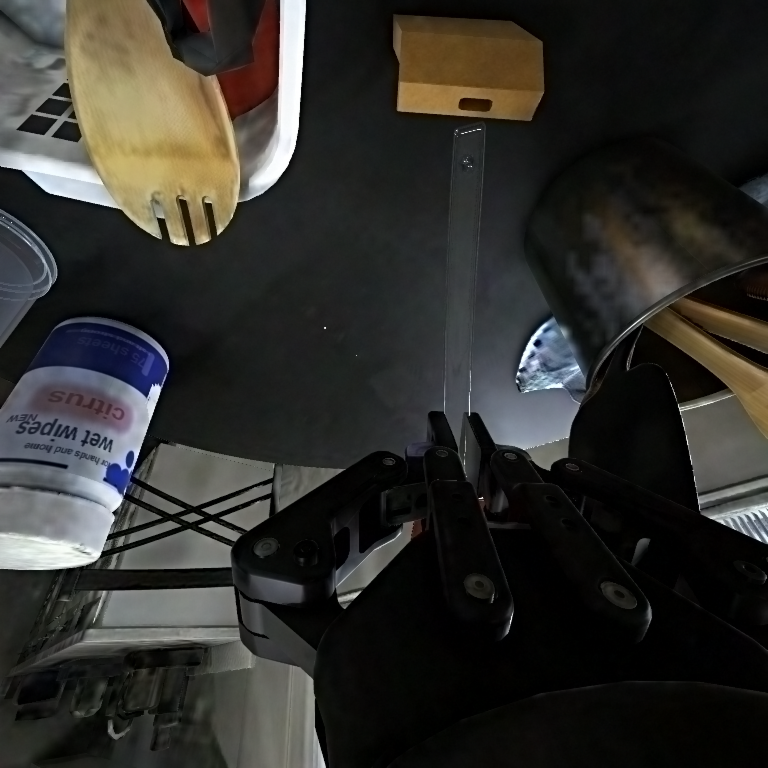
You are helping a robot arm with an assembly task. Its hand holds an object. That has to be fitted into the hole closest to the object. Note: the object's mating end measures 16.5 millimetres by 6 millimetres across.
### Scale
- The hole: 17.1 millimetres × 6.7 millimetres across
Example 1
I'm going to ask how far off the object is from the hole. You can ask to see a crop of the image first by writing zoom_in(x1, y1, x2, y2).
zoom_in(360, 40, 550, 230)
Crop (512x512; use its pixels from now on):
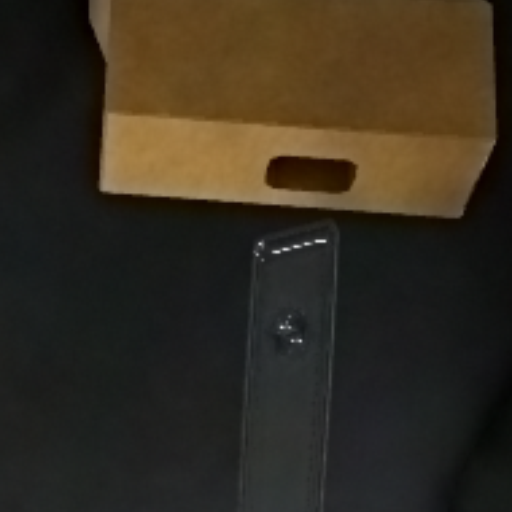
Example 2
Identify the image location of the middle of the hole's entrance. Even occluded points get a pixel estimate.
x=310, y=174
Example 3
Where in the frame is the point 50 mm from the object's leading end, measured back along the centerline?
x=286, y=485
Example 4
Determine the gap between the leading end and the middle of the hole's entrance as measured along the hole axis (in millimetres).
12.9 mm
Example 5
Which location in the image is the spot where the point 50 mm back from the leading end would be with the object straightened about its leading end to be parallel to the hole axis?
x=293, y=470
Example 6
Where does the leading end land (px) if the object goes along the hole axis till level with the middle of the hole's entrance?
x=296, y=177
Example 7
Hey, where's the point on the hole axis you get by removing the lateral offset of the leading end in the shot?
x=310, y=231
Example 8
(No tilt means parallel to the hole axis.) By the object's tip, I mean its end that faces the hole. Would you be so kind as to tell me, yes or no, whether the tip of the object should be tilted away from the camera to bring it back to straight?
Yes
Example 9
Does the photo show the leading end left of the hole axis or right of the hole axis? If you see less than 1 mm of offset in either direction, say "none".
Left
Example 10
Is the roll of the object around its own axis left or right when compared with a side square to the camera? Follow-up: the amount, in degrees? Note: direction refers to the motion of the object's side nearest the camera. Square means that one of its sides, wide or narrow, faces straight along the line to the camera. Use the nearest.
Left, 11°
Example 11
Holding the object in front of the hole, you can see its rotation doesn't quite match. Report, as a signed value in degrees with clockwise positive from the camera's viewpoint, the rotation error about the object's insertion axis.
-23 degrees
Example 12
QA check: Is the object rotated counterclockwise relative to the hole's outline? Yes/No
Yes
